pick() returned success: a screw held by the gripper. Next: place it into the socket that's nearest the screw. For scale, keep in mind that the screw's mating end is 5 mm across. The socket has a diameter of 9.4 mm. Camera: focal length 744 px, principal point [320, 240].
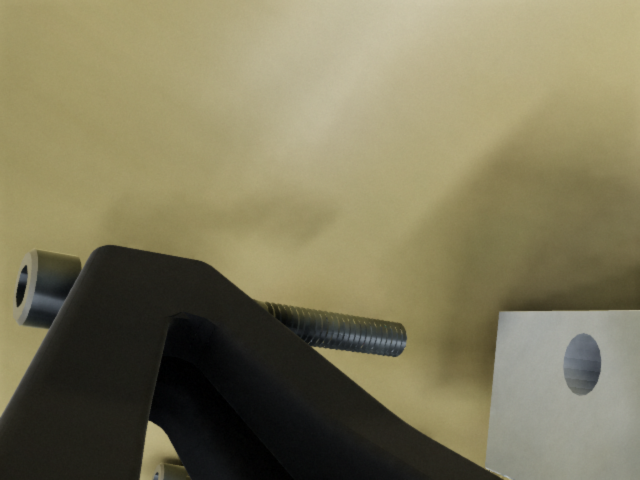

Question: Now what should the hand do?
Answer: Swing the screw's rear end 18 degrees further from the camera, pivoting on its leading end. Shift the screw 2.1 mm nearer to the camera. Then push it straight in.
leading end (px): [398, 340]
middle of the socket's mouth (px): [581, 364]
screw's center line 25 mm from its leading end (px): [243, 317]
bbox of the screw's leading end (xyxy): [387, 322, 409, 357]
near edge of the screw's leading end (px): [409, 341]
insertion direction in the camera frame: [0.96, 0.15, 0.25]
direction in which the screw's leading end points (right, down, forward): [0.83, 0.18, 0.53]
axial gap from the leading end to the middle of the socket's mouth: 28.8 mm
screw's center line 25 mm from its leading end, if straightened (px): [225, 317]
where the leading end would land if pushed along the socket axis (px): [573, 362]
